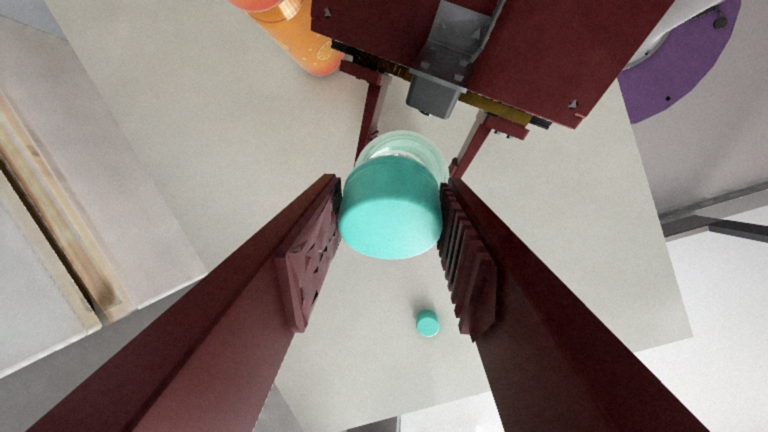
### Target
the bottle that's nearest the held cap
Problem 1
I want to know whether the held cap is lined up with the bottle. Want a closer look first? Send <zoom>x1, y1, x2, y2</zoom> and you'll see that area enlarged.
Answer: <zoom>310, 90, 490, 270</zoom>
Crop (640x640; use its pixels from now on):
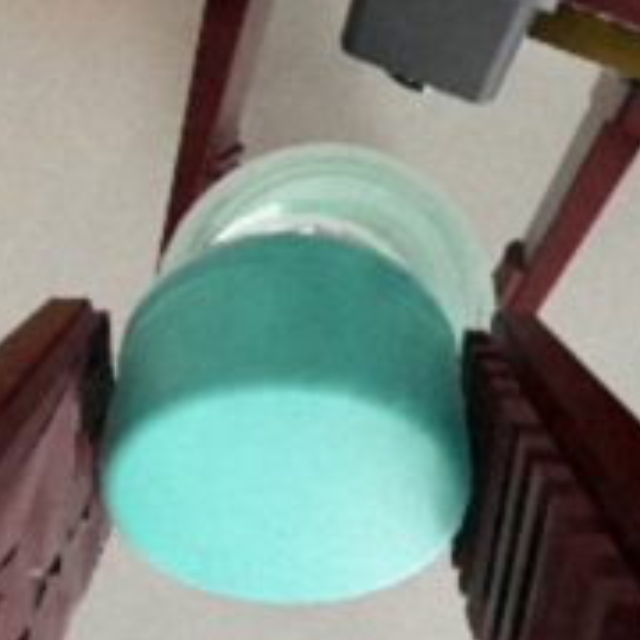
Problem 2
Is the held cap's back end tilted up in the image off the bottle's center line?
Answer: No
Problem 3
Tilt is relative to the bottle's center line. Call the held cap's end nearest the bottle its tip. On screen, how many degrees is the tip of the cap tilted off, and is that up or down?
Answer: 37°, up
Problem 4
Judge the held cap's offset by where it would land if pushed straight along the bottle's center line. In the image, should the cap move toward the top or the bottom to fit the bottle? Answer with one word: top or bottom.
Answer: top
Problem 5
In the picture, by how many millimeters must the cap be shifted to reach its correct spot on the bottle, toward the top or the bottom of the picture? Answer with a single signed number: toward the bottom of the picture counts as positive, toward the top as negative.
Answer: -2 mm
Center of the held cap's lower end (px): x=287, y=375
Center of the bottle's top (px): x=306, y=340
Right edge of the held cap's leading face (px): x=456, y=372
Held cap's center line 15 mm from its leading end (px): x=283, y=492
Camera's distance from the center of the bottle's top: 10.0 cm
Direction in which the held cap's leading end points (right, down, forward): [0.05, -0.75, 0.66]
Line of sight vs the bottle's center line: 5°
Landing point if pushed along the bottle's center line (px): x=300, y=358
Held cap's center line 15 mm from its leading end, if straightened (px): x=273, y=395
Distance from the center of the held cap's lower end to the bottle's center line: 2 mm
